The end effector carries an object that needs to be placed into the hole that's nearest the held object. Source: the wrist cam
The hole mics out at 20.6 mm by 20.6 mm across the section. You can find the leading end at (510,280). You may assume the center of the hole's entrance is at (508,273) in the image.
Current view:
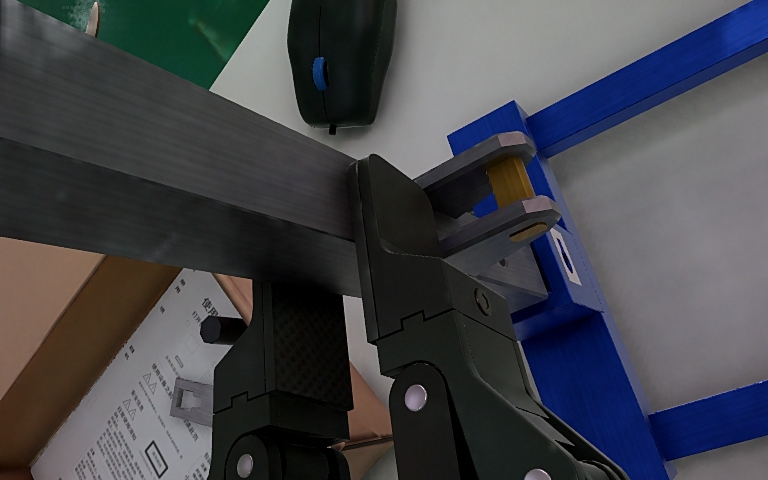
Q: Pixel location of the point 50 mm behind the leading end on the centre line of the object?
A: (433,256)

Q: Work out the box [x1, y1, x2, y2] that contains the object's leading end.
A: [473, 239, 550, 321]

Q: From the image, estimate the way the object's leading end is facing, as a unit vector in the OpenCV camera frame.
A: [0.55, 0.17, 0.82]

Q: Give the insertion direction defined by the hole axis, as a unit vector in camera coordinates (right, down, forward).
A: [0.50, 0.17, 0.85]

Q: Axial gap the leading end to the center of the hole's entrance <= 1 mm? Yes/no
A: no

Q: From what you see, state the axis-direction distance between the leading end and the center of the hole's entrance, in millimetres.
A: 4.5 mm

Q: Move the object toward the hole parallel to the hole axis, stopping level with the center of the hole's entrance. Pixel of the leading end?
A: (515,282)

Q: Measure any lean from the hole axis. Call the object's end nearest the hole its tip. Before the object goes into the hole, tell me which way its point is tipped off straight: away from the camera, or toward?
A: Toward

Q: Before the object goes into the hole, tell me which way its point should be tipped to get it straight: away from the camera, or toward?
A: Away

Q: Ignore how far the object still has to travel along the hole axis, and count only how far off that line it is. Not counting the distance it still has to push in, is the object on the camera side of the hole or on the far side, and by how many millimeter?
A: On the camera side, 3.2 mm.

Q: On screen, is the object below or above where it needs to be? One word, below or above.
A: below

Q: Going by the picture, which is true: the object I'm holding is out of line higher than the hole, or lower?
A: lower
